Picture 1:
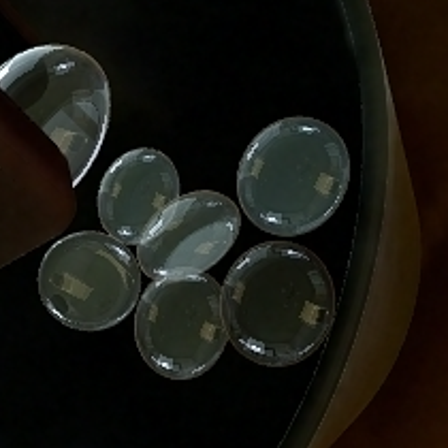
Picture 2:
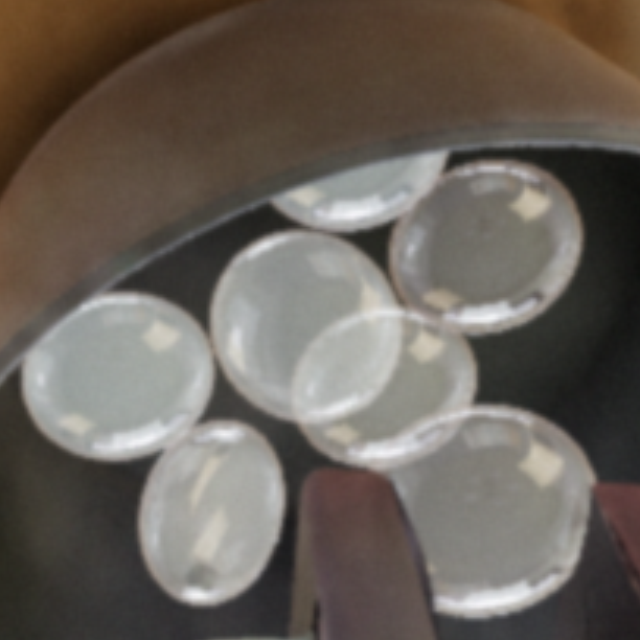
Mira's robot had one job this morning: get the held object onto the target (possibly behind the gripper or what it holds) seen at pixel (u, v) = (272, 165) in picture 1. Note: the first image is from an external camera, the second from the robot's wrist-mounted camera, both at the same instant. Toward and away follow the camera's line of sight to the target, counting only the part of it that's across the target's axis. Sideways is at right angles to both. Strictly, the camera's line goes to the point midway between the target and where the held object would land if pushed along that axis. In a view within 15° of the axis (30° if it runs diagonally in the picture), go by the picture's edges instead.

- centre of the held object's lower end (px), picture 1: (60, 148)
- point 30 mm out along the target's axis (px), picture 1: (124, 79)
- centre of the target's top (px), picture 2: (363, 171)
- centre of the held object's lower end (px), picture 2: (473, 487)
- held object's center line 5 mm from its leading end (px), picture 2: (480, 523)
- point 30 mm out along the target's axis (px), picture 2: (447, 377)
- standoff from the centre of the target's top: 32.8 mm
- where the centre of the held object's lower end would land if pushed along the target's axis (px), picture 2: (380, 254)
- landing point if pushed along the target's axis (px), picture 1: (236, 219)

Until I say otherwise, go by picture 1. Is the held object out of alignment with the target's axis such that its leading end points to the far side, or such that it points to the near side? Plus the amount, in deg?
near side, 5°

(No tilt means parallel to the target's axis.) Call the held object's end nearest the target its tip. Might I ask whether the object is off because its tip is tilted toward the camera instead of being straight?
Yes

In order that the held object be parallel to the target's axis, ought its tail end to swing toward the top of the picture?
no

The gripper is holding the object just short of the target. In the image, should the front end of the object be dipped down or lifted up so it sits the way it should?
up

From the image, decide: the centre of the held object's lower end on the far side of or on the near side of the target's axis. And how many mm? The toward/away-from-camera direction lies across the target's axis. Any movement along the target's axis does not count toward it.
far side, 1.6 mm

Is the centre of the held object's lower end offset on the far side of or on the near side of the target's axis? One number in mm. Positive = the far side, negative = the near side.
1.6
